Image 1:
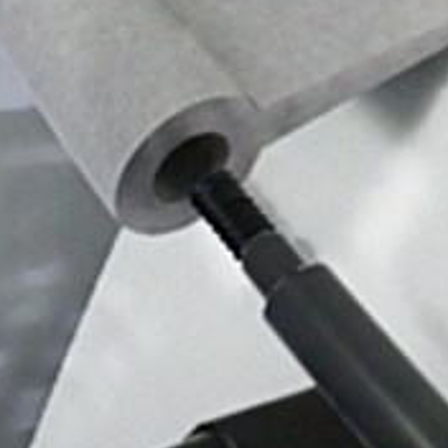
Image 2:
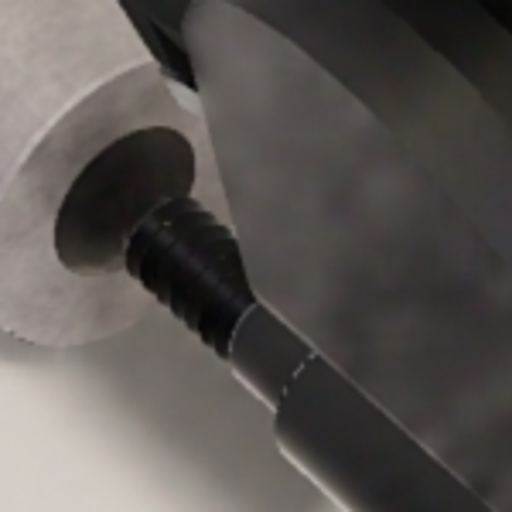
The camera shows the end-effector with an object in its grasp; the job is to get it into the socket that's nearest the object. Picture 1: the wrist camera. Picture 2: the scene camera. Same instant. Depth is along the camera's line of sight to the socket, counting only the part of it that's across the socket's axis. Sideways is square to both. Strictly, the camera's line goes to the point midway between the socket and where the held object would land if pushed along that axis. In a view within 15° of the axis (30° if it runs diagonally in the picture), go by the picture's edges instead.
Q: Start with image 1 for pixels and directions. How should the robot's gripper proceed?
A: It's lined up and straight, so guide it straight in.
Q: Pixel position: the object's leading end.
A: (203, 179)
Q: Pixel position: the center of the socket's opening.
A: (191, 168)
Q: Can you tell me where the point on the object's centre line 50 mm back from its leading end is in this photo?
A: (404, 419)
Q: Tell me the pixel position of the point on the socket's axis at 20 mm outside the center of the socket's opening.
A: (263, 255)
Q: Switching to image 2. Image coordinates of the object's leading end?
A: (147, 223)
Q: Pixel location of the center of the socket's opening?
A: (125, 201)
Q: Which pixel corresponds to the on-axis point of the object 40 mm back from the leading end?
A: (449, 498)
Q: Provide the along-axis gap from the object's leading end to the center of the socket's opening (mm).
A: 2.7 mm
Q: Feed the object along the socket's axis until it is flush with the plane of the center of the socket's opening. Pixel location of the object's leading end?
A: (127, 205)
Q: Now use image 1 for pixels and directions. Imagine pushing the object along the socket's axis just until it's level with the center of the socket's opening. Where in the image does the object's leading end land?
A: (194, 168)
